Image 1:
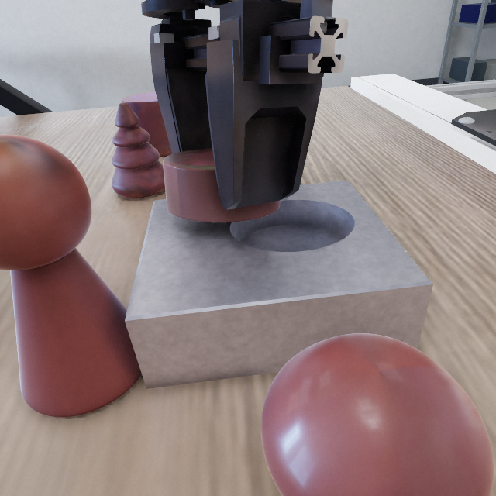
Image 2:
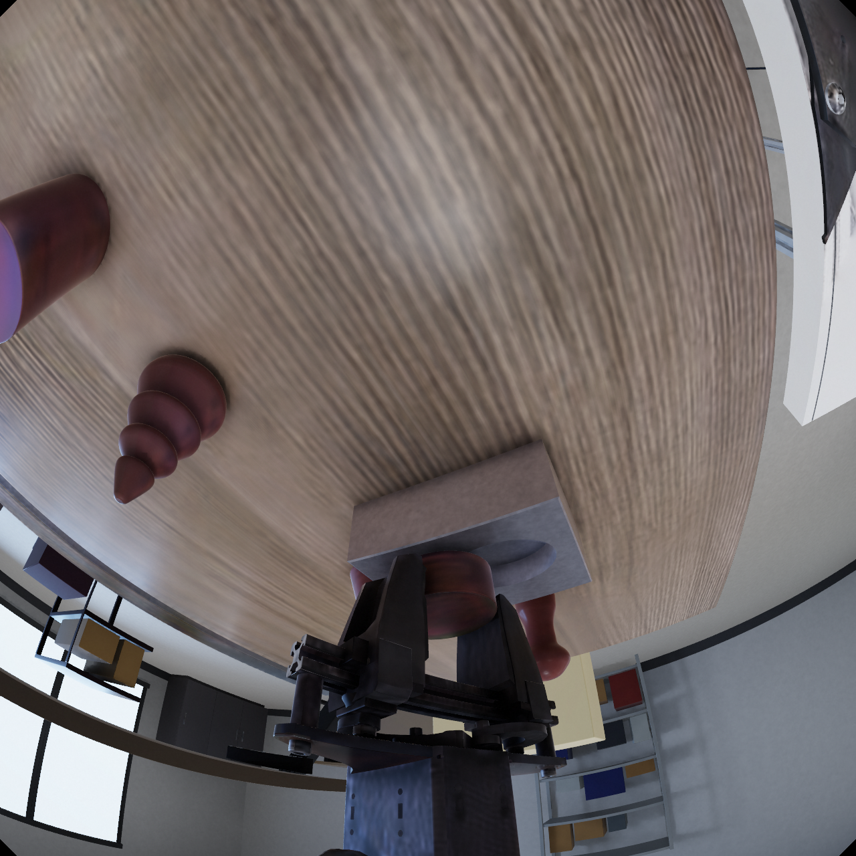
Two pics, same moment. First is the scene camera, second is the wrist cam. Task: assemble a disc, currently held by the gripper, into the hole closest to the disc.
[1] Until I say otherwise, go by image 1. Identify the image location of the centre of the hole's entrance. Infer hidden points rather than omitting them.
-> (291, 223)

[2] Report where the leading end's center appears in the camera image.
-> (224, 206)

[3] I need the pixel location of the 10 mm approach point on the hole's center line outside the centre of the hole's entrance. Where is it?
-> (291, 197)

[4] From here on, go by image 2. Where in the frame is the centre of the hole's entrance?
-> (502, 566)

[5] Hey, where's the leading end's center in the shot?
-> (438, 578)

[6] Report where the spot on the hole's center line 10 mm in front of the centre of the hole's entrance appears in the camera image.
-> (505, 588)

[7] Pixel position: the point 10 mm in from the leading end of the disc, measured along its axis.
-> (439, 600)

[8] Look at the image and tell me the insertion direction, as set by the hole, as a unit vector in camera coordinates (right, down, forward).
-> [-0.01, -0.65, 0.76]

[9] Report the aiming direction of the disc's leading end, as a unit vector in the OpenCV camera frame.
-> [-0.02, -0.55, 0.84]

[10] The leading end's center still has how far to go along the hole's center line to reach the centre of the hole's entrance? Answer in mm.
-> 4 mm

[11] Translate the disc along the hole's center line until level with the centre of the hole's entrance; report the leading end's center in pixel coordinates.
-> (438, 570)

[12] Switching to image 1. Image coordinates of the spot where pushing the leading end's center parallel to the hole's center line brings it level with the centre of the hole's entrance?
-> (225, 216)

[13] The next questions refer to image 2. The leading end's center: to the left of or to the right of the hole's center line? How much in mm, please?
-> 25 mm left

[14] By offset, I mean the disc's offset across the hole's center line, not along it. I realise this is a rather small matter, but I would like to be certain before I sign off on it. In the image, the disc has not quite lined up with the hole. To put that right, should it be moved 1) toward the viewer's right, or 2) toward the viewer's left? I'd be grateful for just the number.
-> 1

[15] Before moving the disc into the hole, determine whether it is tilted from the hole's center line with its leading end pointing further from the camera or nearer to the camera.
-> Further

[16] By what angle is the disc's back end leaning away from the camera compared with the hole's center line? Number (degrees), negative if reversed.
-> -8
